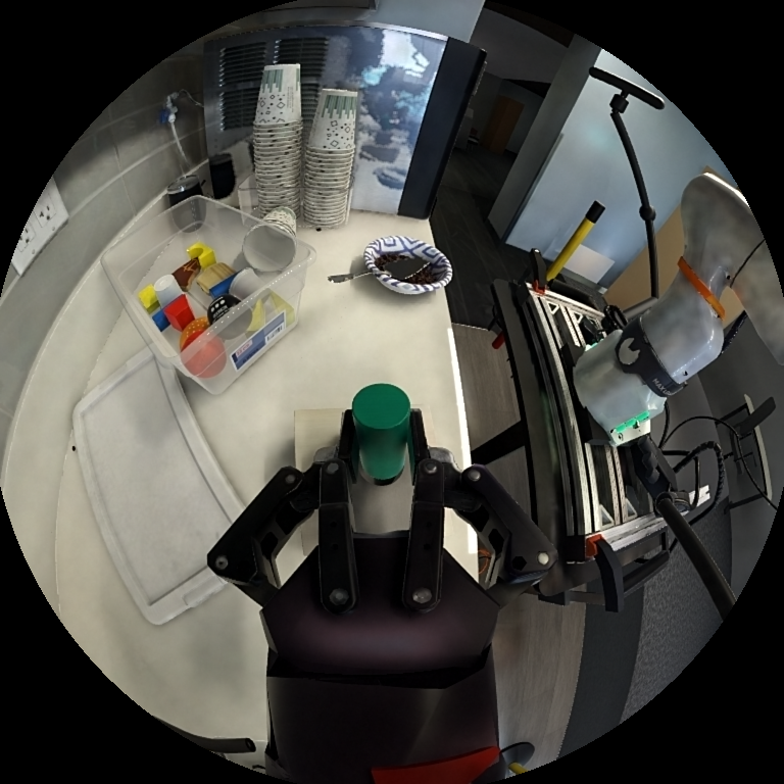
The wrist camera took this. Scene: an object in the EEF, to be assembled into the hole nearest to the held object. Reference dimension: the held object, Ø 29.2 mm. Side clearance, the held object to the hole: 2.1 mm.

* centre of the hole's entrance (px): [381, 462]
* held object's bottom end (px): [382, 459]
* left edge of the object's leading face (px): [361, 460]
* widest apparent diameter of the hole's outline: 47 px
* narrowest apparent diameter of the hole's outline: 45 px
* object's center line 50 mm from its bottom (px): [381, 417]
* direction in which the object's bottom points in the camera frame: [-0.01, 0.65, 0.76]
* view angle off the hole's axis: 15°
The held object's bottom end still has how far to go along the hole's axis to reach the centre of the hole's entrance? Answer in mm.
Unclear from this far: probably 0 to 16 mm. A closer look would help.
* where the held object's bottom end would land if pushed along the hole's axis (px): [381, 462]
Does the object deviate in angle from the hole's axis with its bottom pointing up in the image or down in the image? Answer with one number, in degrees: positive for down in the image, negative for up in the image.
13
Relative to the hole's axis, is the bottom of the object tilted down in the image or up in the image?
down
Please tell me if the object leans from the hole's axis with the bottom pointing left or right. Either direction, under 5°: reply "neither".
right
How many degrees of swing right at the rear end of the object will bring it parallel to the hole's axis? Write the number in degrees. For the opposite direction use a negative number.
10
